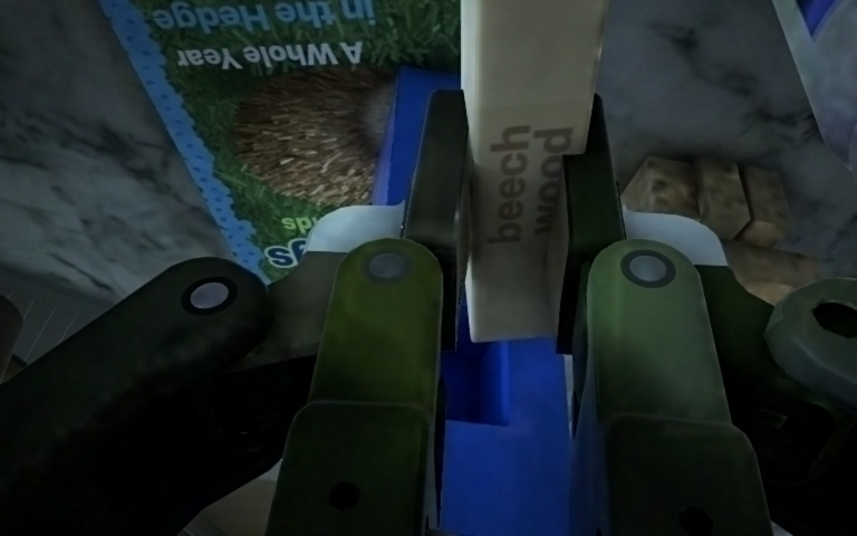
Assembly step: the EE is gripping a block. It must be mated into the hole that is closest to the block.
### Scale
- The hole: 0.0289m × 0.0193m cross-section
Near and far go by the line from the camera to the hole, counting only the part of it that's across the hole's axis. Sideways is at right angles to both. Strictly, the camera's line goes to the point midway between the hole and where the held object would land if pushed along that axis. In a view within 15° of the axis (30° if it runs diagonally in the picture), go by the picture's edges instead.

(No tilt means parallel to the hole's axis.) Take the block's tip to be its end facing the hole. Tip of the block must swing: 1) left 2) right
1

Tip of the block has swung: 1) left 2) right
2

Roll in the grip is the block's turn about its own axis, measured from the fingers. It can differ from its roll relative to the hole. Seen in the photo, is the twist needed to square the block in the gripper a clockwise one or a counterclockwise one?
It's a clockwise twist.

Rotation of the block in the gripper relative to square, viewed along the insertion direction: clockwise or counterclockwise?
Counterclockwise

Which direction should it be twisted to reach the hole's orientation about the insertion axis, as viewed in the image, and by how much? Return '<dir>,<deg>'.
clockwise,4

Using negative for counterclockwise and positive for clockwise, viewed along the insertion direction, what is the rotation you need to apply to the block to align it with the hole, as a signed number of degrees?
+4°

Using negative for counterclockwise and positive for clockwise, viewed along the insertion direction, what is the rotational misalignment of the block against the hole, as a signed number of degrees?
-4°
